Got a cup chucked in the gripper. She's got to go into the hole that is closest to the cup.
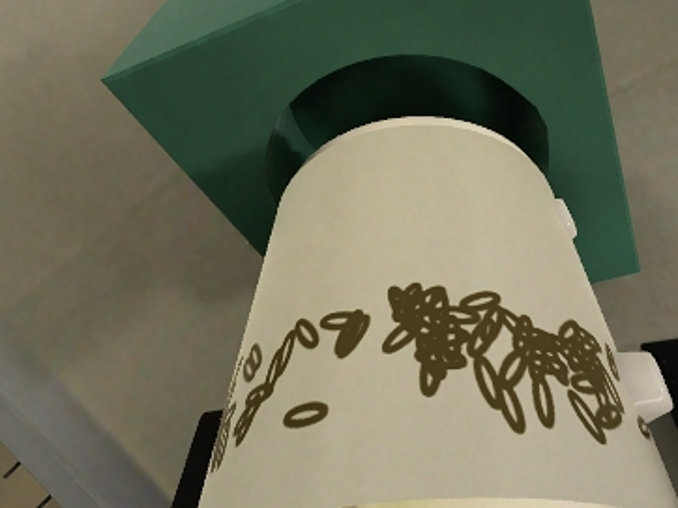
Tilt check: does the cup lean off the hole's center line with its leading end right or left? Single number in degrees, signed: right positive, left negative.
0
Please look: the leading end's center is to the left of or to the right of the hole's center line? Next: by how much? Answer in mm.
1.1 mm right
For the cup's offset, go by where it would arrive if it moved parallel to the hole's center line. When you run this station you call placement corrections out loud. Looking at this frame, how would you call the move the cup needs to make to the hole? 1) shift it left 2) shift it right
1
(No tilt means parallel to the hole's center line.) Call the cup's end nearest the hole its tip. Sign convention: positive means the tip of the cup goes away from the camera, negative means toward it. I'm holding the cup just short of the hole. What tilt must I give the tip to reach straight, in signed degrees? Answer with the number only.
2
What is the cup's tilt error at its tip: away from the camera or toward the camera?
The tip is off by 2° toward the camera.
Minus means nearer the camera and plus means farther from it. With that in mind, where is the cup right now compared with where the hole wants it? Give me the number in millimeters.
+5.2 mm
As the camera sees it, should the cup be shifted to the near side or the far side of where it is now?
the near side
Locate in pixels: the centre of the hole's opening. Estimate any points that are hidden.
(408, 178)
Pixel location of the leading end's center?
(415, 211)
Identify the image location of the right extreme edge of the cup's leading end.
(539, 204)
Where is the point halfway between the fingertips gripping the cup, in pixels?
(436, 368)
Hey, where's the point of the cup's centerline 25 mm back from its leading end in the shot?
(421, 306)
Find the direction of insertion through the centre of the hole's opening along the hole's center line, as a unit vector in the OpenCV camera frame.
[-0.02, -0.63, 0.78]
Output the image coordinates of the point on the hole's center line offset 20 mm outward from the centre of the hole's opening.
(411, 244)
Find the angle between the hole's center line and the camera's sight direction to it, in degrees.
42
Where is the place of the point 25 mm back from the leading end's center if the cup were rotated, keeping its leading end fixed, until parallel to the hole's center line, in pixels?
(420, 303)
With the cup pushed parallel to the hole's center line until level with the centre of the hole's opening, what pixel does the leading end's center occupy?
(414, 194)
